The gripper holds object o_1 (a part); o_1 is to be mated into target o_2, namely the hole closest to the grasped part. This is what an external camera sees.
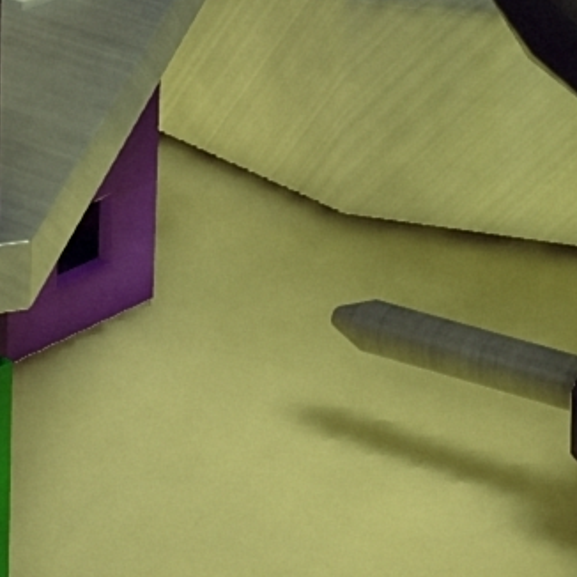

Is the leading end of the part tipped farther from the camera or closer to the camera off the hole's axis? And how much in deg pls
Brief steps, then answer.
If it were straight, the part would be seen about 57° from end-on
It's seen about 58° from end-on
Its tail end leans 58 - 57 = 1° farther from the camera, so its leading end points closer to the camera
Answer: 1° closer

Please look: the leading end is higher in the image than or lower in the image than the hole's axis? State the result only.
Higher

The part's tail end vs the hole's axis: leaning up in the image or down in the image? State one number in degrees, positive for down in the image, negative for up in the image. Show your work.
Leading end at (334, 315)
20 mm back along its center line: (520, 368)
If it were straight, that would be at (512, 383)
The difference has a component of 16.6 px up in the image
At about 11.35 px/mm, that's 16.6 / 11.35 = 1.5 mm
Its tail end leans asin(1.5 / 20) = 4° that way, so its leading end points down in the image
Answer: -4

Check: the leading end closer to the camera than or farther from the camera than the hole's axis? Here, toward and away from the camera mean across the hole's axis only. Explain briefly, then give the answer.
Leading end at (334, 315), hole at (82, 239)
Gap along the axis ≈ 33.1 mm
Pushed straight in, it lands at (66, 214)
Its miss has a component of 24.5 px closer to the camera
Scale that way ≈ 6.29 px/mm
Offset = 24.5 / 6.29 = 3.9 mm
Answer: Closer
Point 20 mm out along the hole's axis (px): (240, 300)
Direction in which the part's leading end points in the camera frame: [-0.81, -0.21, 0.54]
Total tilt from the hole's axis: 4°
